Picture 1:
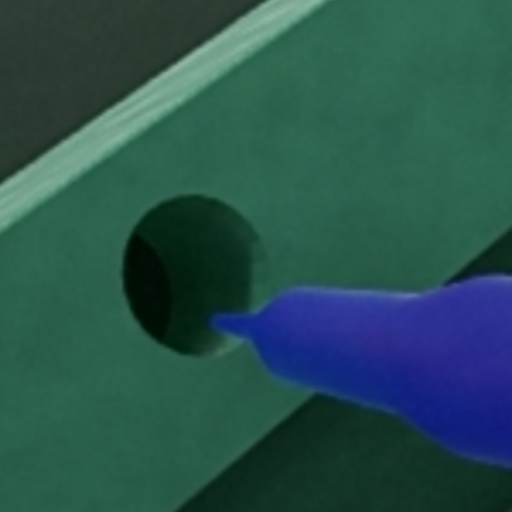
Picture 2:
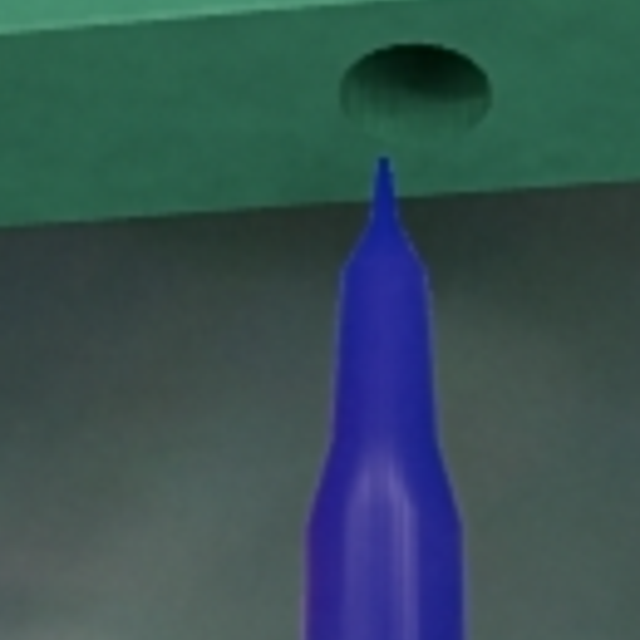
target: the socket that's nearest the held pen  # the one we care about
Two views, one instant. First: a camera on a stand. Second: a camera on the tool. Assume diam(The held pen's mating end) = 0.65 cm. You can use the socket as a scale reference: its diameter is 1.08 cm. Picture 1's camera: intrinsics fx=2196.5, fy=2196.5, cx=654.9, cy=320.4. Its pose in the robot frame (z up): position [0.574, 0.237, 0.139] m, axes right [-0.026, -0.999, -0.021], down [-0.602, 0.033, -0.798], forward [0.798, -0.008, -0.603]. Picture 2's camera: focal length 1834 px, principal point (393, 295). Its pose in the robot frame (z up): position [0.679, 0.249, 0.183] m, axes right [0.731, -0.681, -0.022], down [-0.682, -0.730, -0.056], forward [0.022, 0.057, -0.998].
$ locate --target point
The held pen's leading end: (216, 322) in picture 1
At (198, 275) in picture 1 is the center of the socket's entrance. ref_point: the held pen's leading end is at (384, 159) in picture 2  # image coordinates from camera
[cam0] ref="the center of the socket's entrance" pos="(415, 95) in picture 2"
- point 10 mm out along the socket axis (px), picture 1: (271, 259)
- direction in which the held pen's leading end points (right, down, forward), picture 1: [-0.71, -0.09, 0.70]
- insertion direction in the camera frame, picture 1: [-0.62, 0.09, 0.78]
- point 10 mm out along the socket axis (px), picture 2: (413, 208)
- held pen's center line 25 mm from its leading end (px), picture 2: (384, 501)
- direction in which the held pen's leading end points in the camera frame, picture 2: [0.00, -0.92, 0.39]
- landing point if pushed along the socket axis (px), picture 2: (385, 120)
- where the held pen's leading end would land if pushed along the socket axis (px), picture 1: (190, 326)
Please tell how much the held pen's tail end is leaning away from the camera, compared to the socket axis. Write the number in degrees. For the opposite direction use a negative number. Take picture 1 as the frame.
+5
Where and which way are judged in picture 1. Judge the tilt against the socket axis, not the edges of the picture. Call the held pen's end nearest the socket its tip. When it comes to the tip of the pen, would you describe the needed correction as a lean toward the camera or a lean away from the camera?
Away
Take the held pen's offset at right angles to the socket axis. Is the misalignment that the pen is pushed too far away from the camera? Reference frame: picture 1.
No
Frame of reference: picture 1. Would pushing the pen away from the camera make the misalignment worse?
No
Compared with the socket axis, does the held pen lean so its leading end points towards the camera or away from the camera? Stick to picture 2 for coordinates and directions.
towards
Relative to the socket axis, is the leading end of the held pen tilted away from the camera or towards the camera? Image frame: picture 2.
towards
